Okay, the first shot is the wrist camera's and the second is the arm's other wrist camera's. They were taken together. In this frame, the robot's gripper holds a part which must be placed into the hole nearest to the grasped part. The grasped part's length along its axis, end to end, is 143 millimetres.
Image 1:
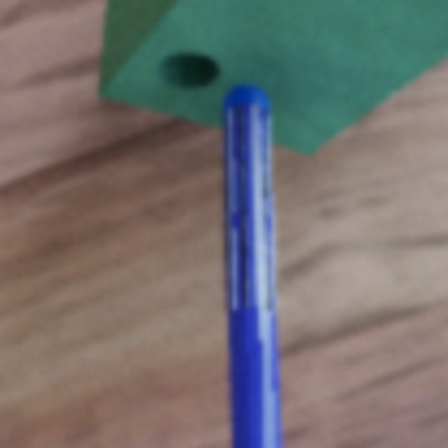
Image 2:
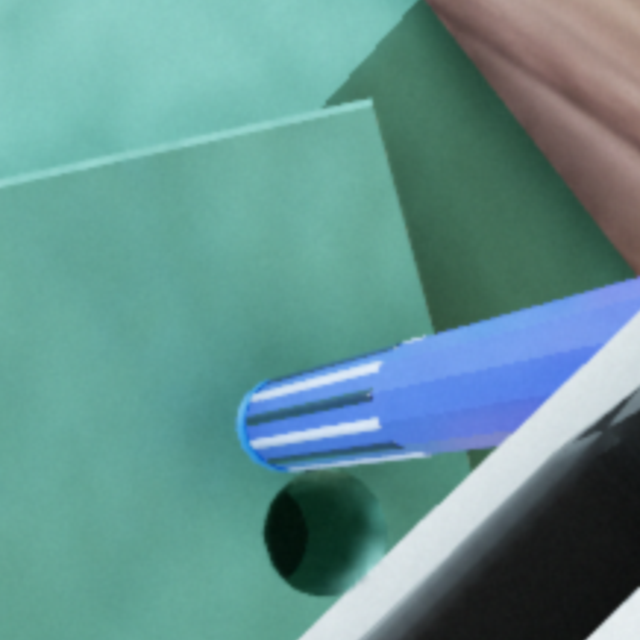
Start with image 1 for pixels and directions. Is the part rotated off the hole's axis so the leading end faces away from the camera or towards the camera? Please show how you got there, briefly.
If it were straight, the part would be seen about 56° from end-on
It's seen about 54° from end-on
Its rear end leans 56 - 54 = 2° towards the camera, so its leading end points away from the camera
=> away
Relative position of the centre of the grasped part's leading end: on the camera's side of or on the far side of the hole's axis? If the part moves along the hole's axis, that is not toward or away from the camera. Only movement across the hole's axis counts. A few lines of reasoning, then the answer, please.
Image 1: leading end at (245, 93), hole at (187, 71)
Image 2: leading end at (278, 425), hole at (326, 533)
Let g be the gap along the axis, d the offset away from image 1's camera, and s the offset to the right in image 1
s ≈ 8.5 mm
In image 1 it looks 3.2 mm out along the axis: 0.82 g + 0.58 d - 0.02 s = 3.2
In image 2 it looks -7.8 mm across the axis (down is positive): -0.67 d - 0.74 s = -7.8
Solving: g = 2.5 mm, d = 2.3 mm
=> far side
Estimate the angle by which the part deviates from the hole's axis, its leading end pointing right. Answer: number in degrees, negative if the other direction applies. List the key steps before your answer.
Leading end at (245, 93)
50 mm back along its center line: (254, 409)
If it were straight, that would be at (245, 413)
The difference has a component of 9.3 px right
At about 7.65 px/mm, that's 9.3 / 7.65 = 1.2 mm
Its rear end leans asin(1.2 / 50) = 1° that way, so its leading end points left
=> -1
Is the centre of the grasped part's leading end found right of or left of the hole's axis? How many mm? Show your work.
Leading end at (245, 93), hole at (187, 71)
Gap along the axis ≈ 2.6 mm
Pushed straight in, it lands at (245, 80)
Its miss has a component of 57.8 px right
Scale that way ≈ 6.78 px/mm
Offset = 57.8 / 6.78 = 8.5 mm
=> right, 8.5 mm
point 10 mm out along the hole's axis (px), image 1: (185, 126)
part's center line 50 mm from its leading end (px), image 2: (501, 381)
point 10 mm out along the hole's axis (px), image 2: (367, 531)
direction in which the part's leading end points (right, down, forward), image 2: [-0.36, 0.04, 0.93]
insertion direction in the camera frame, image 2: [-0.40, 0.05, 0.92]
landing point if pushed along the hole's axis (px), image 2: (269, 427)
